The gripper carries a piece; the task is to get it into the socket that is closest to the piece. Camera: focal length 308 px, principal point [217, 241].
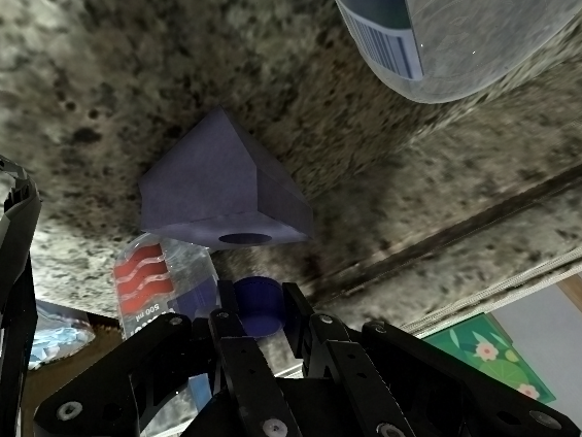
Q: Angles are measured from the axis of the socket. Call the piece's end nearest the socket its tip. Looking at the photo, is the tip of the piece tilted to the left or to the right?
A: To the left.

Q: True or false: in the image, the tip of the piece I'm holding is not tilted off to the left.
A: False

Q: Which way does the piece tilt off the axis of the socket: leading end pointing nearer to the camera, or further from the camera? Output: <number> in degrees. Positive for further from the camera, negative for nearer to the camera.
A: 32

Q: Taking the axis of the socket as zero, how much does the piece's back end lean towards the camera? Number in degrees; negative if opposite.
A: 32

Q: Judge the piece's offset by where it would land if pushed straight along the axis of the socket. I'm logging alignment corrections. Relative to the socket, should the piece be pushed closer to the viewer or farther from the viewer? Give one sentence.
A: It should be pushed farther from the viewer.
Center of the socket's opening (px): [245, 239]
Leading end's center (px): [255, 292]
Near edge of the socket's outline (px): [244, 233]
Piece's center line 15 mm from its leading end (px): [257, 316]
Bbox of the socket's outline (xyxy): [218, 233, 272, 244]
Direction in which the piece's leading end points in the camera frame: [0.01, -0.72, 0.69]

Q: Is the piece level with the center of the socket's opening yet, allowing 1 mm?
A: No
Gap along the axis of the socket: 31.6 mm
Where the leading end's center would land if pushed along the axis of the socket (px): [254, 235]
